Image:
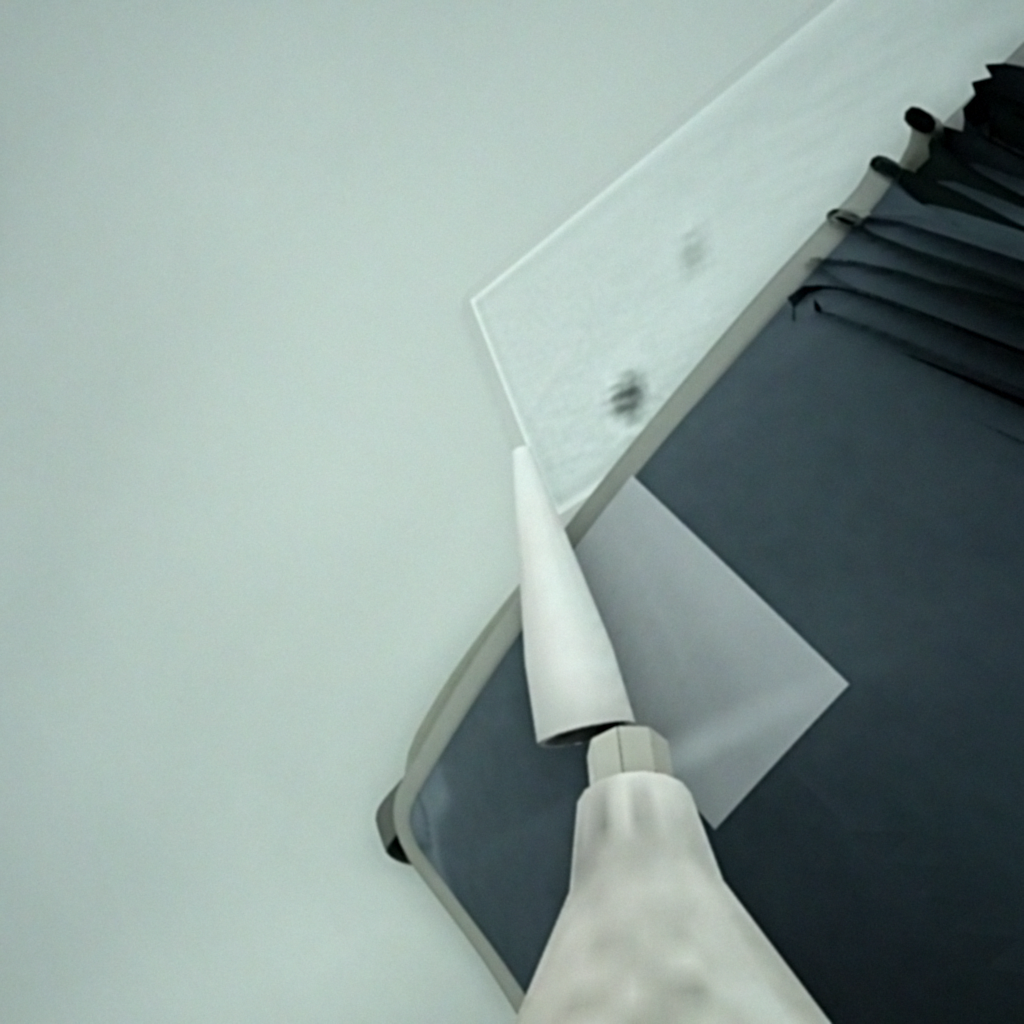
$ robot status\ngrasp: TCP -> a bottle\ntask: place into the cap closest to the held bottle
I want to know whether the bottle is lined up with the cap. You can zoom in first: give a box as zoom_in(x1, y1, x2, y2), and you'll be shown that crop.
zoom_in(410, 524, 910, 1024)
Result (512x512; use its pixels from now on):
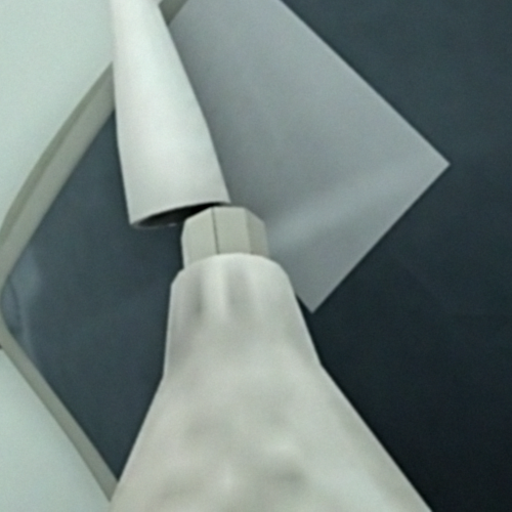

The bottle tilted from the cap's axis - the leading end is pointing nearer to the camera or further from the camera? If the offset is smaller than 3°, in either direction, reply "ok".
further

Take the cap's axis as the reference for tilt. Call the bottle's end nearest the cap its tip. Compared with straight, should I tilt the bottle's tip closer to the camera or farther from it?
Closer to the camera.

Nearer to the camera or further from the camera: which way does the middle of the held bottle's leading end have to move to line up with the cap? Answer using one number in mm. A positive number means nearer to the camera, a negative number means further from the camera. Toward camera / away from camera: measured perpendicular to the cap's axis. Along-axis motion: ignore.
-7.7

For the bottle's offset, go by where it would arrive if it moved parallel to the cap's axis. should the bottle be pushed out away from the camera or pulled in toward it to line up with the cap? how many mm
pushed out away from the camera, 7.7 mm

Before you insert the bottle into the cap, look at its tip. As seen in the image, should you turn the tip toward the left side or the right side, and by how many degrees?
The left side, 6 degrees

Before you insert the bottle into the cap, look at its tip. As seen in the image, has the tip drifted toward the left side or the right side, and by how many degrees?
The right side, 6 degrees

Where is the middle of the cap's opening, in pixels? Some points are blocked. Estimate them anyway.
(180, 215)

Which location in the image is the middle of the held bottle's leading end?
(222, 230)

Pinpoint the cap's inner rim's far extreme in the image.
(182, 222)

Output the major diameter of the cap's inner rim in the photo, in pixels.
88 px

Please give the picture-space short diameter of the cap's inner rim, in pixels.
14 px

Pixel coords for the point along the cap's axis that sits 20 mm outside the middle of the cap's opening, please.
(211, 354)

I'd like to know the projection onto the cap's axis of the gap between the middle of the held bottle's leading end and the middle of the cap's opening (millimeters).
4.5 mm

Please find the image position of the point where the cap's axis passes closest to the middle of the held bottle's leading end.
(187, 245)

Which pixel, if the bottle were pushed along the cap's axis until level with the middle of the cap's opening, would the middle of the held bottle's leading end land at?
(214, 199)

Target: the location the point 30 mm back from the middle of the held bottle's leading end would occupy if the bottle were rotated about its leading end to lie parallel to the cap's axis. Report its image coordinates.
(278, 463)
